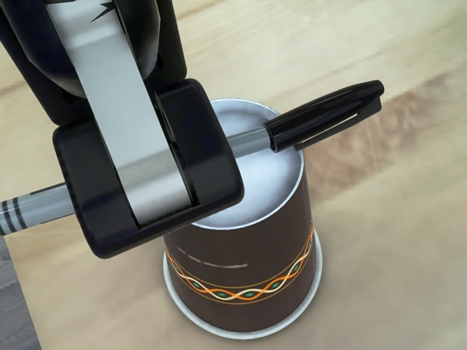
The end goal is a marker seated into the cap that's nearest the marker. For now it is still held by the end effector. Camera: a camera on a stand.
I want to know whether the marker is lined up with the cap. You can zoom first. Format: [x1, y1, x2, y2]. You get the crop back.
[220, 90, 320, 190]
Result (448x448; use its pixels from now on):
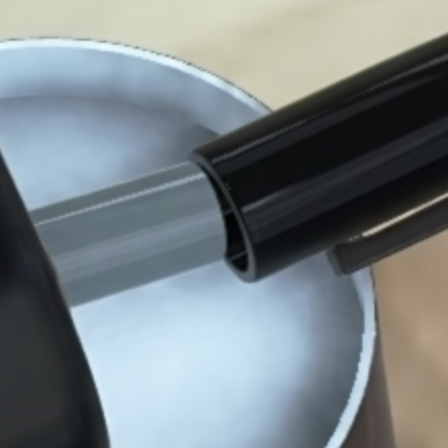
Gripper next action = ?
Swing the marker's tail end 7° toward the bottom of the picture and 4° further from the camera, pivoting on its leading end. Shift the marker 1.1 mm toward the bottom of the picture and 3.0 mm further from the camera. Then guide it straight in.
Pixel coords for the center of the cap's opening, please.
(220, 218)
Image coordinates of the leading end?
(203, 212)
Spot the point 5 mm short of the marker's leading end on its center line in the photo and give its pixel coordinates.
(149, 229)
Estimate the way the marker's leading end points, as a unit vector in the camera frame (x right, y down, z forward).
[0.92, -0.30, 0.24]
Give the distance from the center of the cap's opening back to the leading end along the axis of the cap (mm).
1.9 mm
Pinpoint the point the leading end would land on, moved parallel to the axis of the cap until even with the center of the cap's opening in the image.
(223, 203)
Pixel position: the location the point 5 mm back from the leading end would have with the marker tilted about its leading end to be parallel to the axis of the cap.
(151, 236)
